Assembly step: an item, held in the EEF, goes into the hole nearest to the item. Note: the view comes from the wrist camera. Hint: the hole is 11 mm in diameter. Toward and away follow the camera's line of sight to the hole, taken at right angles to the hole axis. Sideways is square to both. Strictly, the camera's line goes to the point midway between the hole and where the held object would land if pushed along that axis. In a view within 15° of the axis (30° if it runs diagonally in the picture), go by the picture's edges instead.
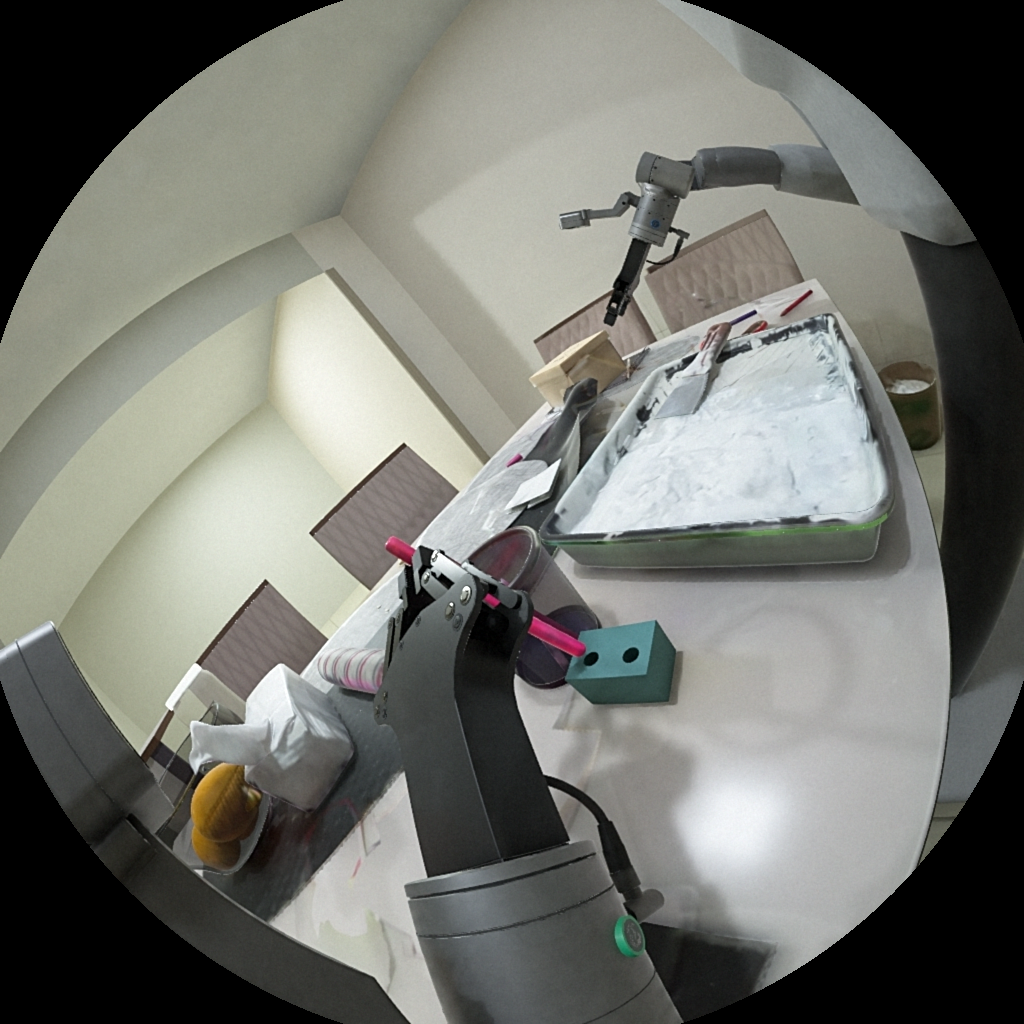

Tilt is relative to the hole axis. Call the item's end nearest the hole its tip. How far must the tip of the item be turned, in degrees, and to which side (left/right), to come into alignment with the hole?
16 degrees, left
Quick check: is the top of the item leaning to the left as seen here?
Yes.
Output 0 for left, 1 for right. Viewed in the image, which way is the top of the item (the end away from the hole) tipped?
0
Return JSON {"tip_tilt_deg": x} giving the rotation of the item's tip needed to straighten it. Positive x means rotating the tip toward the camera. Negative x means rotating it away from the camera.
{"tip_tilt_deg": -8}
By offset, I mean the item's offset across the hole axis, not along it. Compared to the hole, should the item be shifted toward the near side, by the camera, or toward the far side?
Toward the near side, 3 mm.
